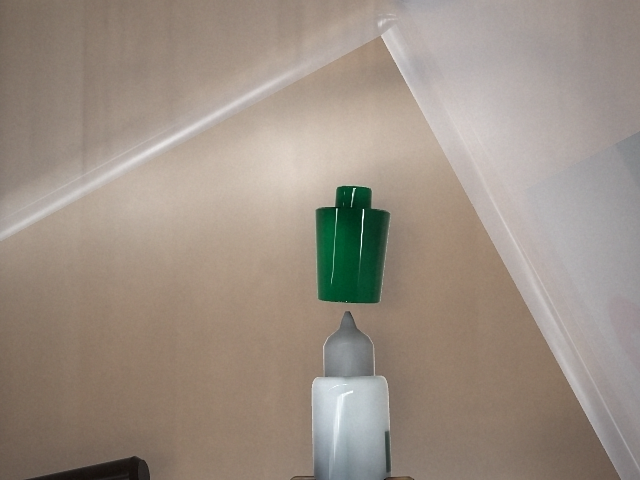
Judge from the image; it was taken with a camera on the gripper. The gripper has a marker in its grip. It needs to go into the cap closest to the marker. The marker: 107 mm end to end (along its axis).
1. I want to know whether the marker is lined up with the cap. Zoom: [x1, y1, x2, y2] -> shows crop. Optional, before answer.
[210, 200, 490, 480]
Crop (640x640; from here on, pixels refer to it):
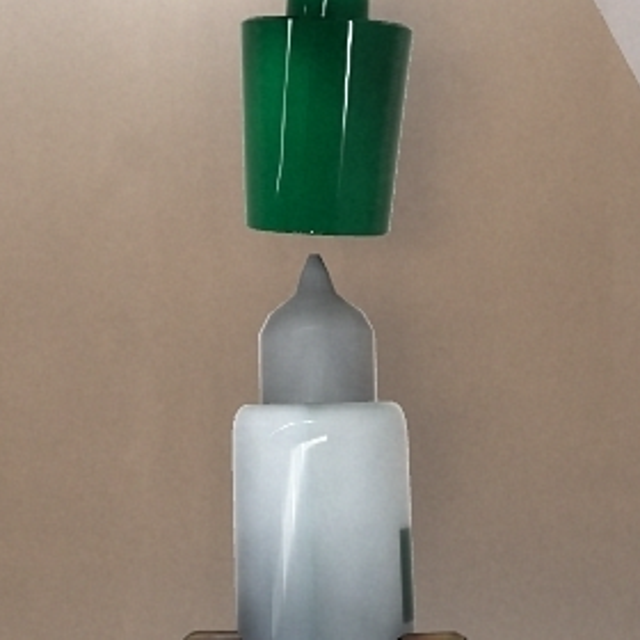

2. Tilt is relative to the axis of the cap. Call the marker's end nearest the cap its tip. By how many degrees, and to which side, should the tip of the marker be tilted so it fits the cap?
5° to the right

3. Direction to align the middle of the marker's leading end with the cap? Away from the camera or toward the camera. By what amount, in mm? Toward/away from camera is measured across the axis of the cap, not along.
Can't tell exactly from this view: somewhere between 12.0 mm toward and 8.0 mm away. A closer look or another angle would help.

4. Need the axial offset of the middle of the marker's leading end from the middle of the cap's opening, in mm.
2.3 mm

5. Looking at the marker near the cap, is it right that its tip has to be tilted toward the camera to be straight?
Yes

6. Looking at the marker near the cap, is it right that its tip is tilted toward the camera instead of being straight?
No

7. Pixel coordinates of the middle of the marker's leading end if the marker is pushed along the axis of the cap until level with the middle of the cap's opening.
(315, 232)

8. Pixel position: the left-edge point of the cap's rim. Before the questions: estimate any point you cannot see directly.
(251, 227)

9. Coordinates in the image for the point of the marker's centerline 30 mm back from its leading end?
(323, 557)

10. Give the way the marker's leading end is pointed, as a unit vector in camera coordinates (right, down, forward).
[-0.02, -0.98, 0.20]

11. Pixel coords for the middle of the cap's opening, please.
(317, 231)
